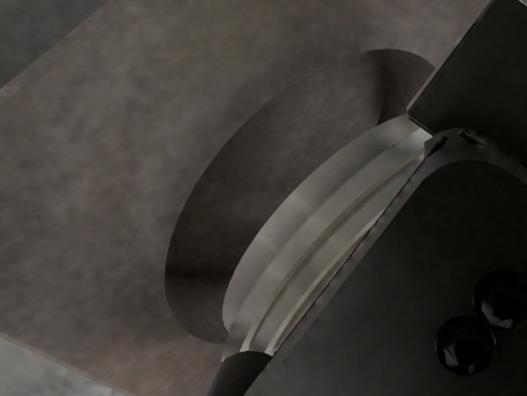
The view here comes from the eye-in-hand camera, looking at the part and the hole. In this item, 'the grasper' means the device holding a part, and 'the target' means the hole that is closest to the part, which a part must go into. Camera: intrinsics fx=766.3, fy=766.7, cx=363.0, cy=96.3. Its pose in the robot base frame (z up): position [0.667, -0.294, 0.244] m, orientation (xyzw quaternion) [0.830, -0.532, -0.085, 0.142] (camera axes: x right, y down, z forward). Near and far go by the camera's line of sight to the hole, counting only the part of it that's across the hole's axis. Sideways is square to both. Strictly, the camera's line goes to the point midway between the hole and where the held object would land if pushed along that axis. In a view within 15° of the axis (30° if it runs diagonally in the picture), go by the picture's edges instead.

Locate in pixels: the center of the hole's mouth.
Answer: [324, 204]

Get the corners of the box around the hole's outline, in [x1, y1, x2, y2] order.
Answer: [165, 49, 450, 343]

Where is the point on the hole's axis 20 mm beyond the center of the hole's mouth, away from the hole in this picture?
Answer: [379, 257]

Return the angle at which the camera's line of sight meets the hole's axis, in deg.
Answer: 58°

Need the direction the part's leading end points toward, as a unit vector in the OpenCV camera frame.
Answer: [-0.67, -0.60, 0.45]

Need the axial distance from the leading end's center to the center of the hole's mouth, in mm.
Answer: 7 mm

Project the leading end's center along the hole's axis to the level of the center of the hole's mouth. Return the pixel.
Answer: [328, 212]

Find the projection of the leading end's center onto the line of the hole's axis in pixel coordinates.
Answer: [341, 221]

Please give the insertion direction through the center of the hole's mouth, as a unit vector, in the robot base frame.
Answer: [0.00, 0.70, -0.71]

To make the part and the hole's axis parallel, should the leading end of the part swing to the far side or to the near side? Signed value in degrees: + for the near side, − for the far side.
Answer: -9

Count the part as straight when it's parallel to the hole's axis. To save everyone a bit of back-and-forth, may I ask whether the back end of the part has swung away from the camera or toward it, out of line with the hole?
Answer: Away

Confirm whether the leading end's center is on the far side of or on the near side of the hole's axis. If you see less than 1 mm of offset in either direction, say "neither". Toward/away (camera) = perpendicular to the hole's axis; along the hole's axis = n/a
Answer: Far side

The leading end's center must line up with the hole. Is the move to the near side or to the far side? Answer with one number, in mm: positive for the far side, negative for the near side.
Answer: -4

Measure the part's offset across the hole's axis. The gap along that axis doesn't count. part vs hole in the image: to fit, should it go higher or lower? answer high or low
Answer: high

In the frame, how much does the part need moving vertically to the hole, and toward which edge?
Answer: 1 mm, toward the top edge

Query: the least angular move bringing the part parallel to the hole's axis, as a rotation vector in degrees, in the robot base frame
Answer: [-7, 4, 4]

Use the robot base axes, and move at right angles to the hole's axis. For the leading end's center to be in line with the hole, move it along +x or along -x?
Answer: +x

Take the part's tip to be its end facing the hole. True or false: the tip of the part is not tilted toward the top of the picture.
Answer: False

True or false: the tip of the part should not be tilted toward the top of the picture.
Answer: True

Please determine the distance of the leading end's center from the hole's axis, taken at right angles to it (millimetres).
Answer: 4 mm
